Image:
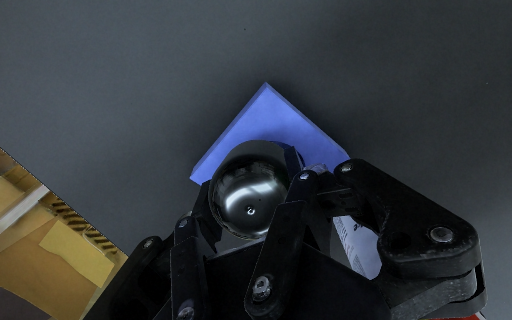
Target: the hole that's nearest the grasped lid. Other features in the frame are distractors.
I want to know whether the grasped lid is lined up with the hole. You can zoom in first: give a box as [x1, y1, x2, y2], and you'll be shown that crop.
[170, 100, 340, 270]
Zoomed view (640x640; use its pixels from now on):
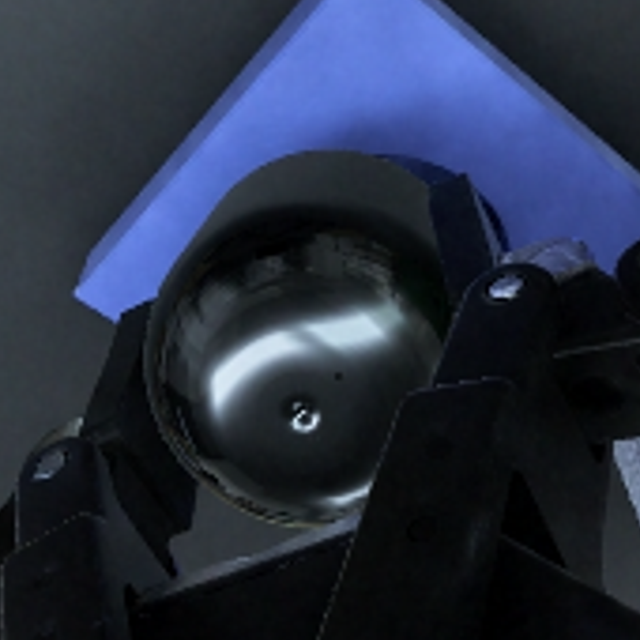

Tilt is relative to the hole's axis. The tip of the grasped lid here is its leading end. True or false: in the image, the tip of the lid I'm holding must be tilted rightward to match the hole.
False
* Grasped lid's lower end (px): (332, 287)

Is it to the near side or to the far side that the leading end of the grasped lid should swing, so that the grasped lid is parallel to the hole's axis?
Near side

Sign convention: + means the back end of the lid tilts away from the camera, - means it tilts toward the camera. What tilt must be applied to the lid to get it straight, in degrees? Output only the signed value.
+12.9
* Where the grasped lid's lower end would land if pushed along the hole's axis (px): (330, 257)
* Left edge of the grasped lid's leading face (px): (193, 294)

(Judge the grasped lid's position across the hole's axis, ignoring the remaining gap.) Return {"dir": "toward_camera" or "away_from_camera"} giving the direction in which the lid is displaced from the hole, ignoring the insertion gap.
{"dir": "toward_camera"}
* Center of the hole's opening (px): (375, 278)
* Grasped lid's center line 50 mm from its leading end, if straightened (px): (340, 471)
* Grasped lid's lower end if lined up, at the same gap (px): (379, 310)
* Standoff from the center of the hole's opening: 11.4 mm
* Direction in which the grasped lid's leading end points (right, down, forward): [0.09, -0.27, 0.96]
